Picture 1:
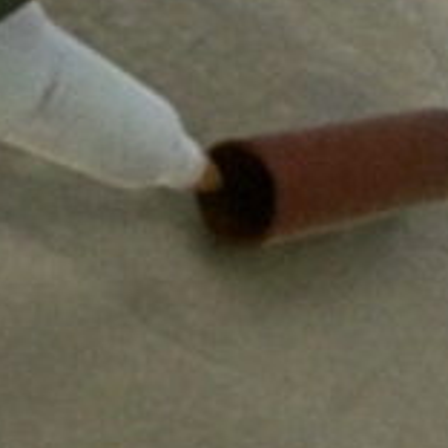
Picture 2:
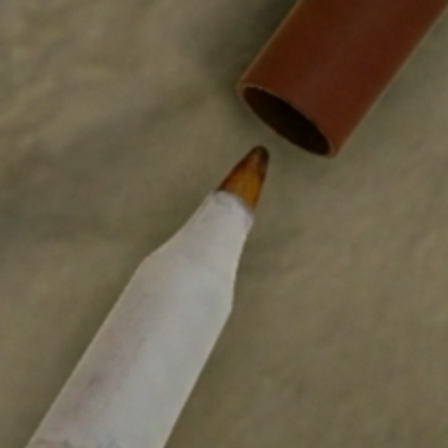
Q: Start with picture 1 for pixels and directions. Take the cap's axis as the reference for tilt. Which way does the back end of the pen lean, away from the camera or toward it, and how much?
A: Toward the camera, 19 degrees.
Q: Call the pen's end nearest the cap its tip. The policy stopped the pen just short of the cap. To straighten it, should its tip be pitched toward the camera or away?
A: Its tip should be pitched toward the camera.
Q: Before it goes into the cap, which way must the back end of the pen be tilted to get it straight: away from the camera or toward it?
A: The back end must be tilted 19° away from the camera.
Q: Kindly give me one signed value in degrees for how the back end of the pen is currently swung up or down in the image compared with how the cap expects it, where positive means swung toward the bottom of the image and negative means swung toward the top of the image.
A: -16°
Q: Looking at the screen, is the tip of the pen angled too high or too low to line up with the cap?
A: Too low
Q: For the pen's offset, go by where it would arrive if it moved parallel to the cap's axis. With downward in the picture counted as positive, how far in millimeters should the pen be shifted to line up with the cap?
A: +1.5 mm
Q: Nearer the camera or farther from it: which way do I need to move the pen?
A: Farther from it.
